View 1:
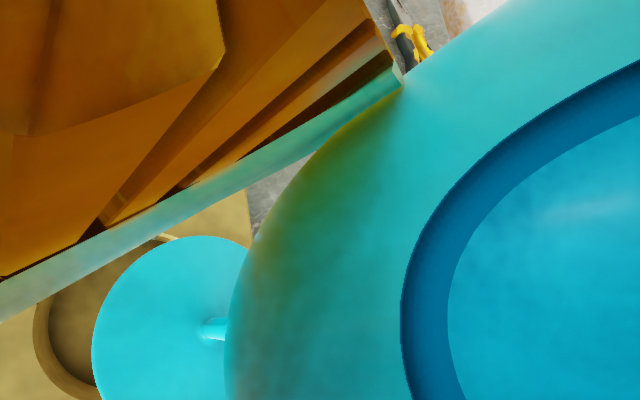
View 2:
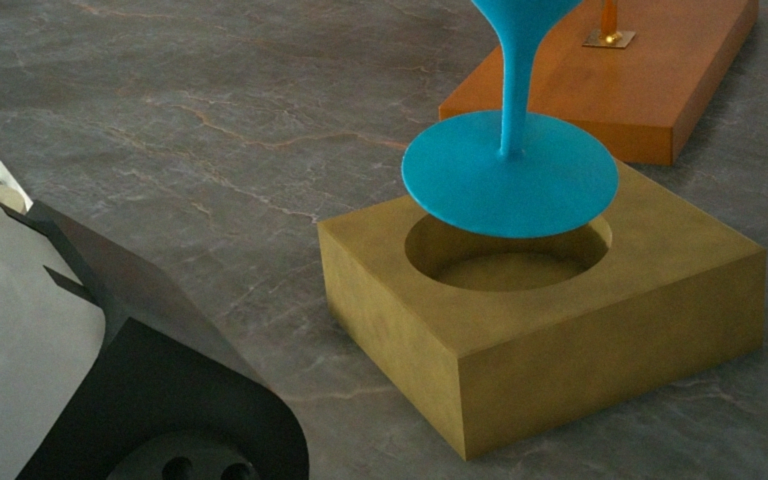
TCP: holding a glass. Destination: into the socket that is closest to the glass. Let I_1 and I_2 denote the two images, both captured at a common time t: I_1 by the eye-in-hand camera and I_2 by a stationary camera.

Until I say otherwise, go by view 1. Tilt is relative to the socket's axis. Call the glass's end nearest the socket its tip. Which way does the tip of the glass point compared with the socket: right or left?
Left

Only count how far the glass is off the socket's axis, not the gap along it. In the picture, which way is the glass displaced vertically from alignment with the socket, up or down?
Down

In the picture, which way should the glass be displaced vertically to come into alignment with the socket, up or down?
Up

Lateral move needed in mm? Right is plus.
-24.0 mm

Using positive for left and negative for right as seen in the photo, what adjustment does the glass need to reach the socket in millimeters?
+24.0 mm

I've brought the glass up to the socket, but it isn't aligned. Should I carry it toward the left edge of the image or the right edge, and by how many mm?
The left edge, 24.0 mm

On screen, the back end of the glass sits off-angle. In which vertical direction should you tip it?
Down

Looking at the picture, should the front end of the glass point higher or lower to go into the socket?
higher
